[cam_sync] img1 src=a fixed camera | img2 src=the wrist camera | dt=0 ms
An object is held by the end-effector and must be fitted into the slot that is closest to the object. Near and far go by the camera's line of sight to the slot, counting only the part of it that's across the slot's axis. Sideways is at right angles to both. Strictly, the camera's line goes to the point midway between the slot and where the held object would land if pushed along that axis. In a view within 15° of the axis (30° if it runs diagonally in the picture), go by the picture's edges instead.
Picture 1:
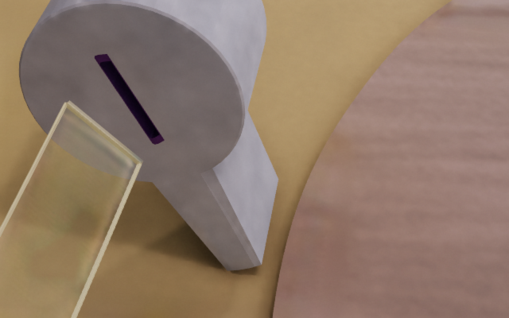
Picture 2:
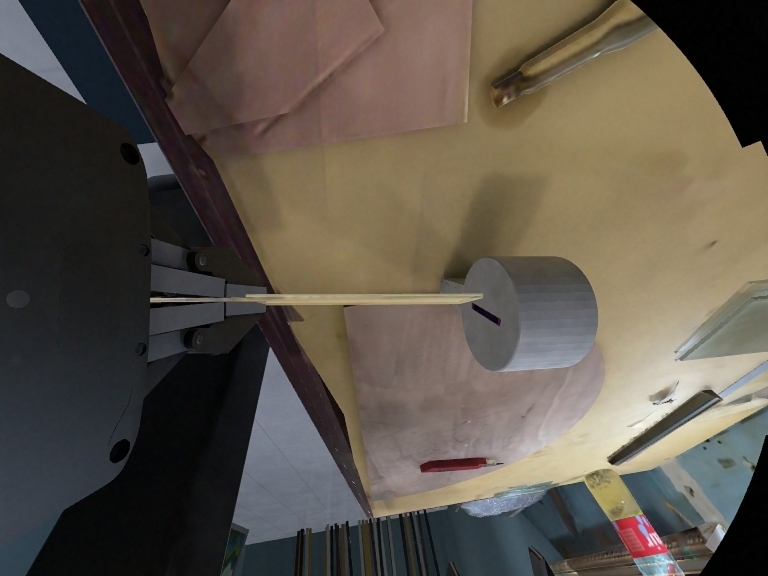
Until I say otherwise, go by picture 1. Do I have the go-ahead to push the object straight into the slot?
No. Twist the object 22° clockwise, as seen from its rear end. Shift the object 3.4 mm right and 8.2 mm to the near side. Then push it straight in.
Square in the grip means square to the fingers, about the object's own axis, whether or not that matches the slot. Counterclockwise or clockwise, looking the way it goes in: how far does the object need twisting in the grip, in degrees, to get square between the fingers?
clockwise, 8 degrees
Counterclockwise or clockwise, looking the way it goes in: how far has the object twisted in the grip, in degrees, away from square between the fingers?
counterclockwise, 8 degrees
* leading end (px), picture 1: [105, 129]
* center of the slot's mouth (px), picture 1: [130, 100]
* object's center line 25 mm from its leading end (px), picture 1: [77, 189]
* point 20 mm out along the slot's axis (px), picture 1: [111, 145]
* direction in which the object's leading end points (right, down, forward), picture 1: [0.19, -0.67, 0.72]
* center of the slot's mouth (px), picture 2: [484, 313]
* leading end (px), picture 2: [472, 298]
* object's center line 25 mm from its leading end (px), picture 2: [432, 299]
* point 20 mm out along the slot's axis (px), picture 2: [453, 314]
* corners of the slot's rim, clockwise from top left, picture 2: [473, 303], [498, 318], [497, 324], [473, 309]
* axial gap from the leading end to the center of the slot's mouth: 7.2 mm
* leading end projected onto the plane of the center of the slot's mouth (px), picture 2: [483, 298]
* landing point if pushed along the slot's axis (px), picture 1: [112, 114]
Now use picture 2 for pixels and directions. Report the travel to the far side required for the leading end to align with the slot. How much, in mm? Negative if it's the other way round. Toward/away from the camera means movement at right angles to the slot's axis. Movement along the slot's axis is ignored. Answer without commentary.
-0.3
